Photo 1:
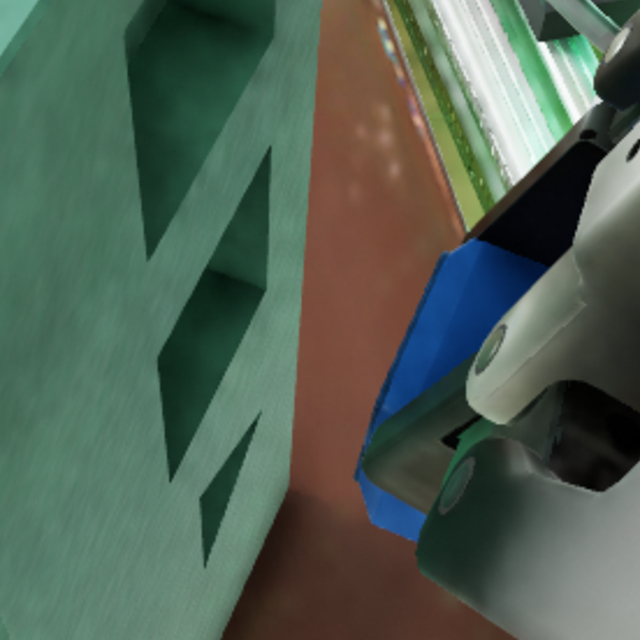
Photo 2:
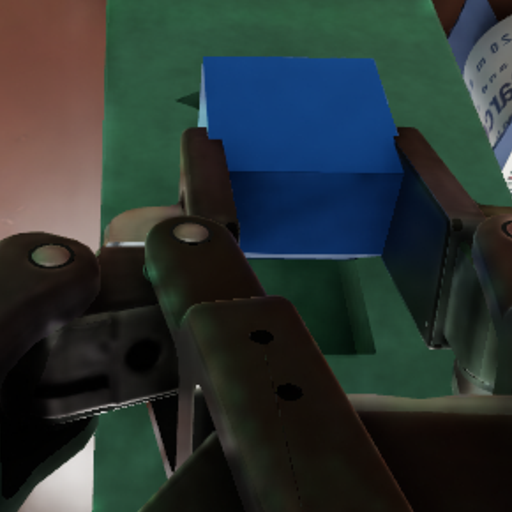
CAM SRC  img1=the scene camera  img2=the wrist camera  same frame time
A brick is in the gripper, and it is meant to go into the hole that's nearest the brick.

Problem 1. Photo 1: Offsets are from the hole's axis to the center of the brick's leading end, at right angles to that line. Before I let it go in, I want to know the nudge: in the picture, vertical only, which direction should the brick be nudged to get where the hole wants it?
Down

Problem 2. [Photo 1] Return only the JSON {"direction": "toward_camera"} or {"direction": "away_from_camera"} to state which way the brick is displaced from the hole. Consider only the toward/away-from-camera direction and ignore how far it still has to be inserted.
{"direction": "toward_camera"}

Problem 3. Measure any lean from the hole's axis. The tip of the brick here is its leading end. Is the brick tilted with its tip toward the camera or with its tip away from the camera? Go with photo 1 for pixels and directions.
It's tilted 2° with its tip toward the camera.

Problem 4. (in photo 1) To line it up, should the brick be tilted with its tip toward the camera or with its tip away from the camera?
Tilt it 2° with its tip away from the camera.

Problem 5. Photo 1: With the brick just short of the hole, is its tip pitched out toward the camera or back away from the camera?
Out toward the camera

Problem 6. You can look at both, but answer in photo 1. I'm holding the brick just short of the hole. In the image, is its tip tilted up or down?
Up

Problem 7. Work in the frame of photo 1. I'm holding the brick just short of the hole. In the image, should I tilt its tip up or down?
Down
